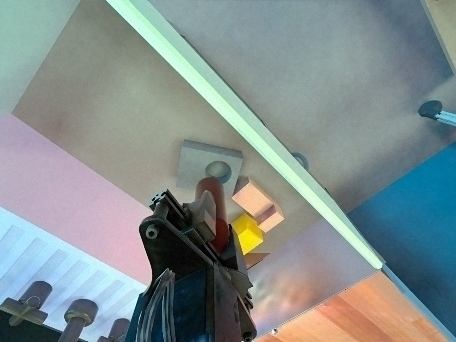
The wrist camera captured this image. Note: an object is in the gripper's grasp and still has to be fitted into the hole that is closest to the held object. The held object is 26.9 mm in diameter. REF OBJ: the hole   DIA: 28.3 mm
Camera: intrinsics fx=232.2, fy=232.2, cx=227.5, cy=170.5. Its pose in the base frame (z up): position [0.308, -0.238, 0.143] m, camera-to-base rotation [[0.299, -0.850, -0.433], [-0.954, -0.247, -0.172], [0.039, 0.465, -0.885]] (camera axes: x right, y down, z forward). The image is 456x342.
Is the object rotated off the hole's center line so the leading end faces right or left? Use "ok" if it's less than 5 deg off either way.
ok
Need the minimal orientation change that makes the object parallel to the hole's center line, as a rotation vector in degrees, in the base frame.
[0, -5, 0]
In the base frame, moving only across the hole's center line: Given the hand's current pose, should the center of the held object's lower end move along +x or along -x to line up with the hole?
+x
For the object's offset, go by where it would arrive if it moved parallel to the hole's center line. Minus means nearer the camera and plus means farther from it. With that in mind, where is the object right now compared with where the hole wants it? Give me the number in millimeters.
+4.1 mm
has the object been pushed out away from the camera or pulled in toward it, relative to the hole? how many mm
pushed out away from the camera, 4.1 mm
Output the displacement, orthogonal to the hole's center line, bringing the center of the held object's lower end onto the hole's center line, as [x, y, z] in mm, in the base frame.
[5.9, -6.5, 0.0]
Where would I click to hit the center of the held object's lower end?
[210, 189]
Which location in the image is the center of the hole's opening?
[218, 172]
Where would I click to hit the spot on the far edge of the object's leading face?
[209, 201]
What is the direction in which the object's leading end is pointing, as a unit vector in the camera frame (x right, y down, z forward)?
[-0.07, -0.40, 0.92]
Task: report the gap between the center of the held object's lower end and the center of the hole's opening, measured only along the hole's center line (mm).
26.4
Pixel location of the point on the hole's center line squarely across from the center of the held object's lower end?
[218, 186]
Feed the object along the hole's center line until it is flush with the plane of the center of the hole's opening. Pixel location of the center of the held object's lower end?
[210, 176]
